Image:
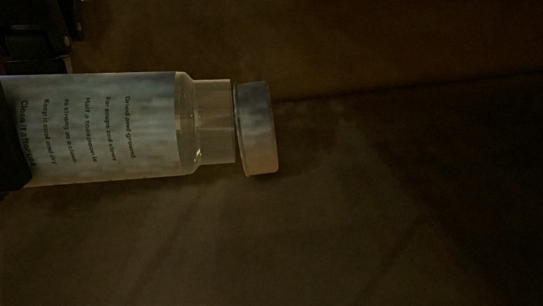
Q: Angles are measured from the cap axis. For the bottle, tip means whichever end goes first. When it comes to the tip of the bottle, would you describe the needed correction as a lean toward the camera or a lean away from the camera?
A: Toward
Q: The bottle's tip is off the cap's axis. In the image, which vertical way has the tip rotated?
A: Down
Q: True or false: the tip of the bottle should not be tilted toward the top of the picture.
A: False
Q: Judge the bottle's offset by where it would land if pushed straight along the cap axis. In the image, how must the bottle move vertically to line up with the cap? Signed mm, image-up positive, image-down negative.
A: -4 mm
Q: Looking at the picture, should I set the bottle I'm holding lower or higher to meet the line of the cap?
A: lower
